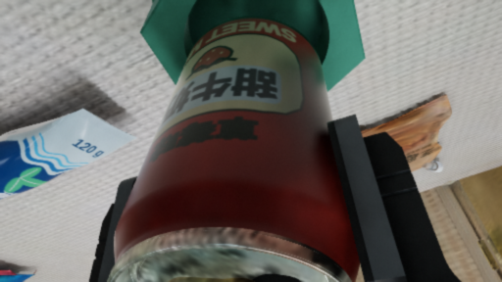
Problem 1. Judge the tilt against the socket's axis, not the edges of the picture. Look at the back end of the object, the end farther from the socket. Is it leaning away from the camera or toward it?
Toward it

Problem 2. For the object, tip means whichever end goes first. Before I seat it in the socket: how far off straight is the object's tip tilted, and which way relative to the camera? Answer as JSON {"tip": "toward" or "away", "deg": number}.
{"tip": "away", "deg": 4}

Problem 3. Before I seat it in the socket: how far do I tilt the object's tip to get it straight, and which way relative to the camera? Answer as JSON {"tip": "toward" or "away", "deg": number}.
{"tip": "toward", "deg": 4}

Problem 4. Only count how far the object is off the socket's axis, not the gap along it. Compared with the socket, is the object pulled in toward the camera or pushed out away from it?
Pushed out

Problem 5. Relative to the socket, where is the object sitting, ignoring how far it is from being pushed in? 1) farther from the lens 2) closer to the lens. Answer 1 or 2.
1

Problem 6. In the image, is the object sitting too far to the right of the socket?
No

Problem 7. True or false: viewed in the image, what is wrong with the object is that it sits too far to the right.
False

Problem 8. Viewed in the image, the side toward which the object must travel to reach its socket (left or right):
Right

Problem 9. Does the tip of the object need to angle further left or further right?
Further left

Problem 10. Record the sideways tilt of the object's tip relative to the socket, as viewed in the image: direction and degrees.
Right, 4°
